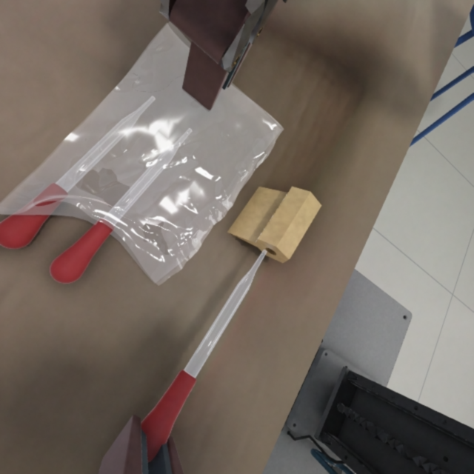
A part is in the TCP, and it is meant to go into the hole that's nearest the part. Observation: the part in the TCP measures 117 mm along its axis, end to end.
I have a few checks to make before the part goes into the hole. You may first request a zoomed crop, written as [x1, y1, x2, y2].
[210, 210, 310, 310]
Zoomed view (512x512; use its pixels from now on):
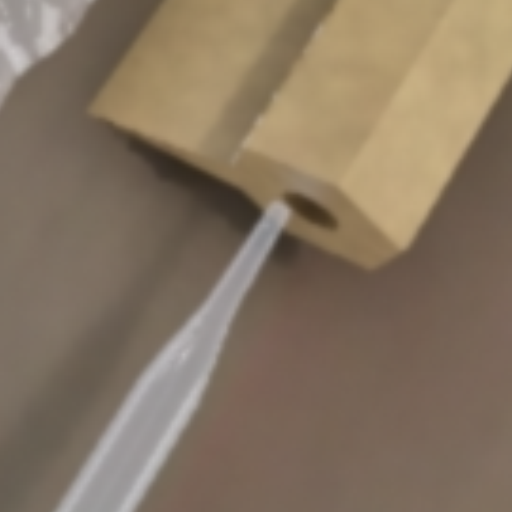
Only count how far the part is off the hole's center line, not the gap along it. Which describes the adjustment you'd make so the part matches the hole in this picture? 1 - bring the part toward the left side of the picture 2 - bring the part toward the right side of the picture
2
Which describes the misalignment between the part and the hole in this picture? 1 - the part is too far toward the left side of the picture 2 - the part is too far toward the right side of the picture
1
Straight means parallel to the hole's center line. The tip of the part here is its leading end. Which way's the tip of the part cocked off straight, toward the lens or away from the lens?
Away
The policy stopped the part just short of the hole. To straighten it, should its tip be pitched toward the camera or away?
Its tip should be pitched toward the camera.
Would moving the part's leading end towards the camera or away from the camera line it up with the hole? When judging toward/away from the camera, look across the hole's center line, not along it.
Towards
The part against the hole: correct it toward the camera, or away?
toward the camera
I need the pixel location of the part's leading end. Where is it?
(280, 208)
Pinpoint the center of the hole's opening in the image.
(310, 210)
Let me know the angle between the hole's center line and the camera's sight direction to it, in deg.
72 deg
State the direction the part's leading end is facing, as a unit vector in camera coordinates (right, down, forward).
[0.52, -0.75, 0.40]
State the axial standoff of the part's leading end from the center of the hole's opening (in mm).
1.0 mm
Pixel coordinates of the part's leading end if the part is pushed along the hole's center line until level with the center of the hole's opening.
(285, 201)
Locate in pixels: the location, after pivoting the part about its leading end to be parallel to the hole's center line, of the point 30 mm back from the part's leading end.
(144, 423)
